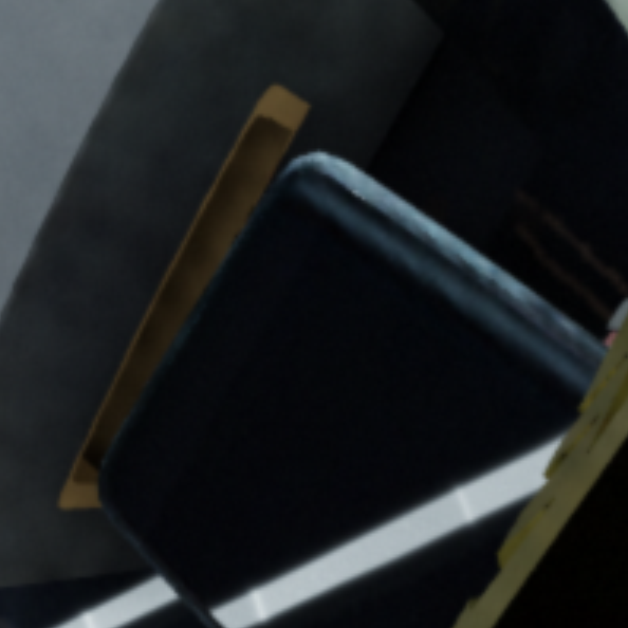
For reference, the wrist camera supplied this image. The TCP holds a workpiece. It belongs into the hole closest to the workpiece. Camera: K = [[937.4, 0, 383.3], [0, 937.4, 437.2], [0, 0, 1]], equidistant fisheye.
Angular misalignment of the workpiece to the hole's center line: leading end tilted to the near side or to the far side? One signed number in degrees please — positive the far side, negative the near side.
2

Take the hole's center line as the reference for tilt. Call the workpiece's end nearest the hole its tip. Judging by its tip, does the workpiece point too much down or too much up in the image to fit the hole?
up

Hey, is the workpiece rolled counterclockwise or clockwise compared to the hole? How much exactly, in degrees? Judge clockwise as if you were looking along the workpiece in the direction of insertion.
clockwise, 1 deg
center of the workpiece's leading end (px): (199, 324)
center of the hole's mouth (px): (175, 308)
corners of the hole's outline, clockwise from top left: (257, 110), (293, 131), (111, 483), (68, 484)
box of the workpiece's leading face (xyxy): [88, 151, 319, 477]
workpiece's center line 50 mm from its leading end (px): (394, 496)
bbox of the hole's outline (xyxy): [68, 110, 293, 484]
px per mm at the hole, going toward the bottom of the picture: 5.4
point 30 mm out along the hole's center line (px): (290, 390)
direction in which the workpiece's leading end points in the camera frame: [-0.70, -0.59, 0.41]
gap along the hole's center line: 7 mm
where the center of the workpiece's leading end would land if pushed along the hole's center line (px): (173, 306)
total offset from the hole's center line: 1 mm
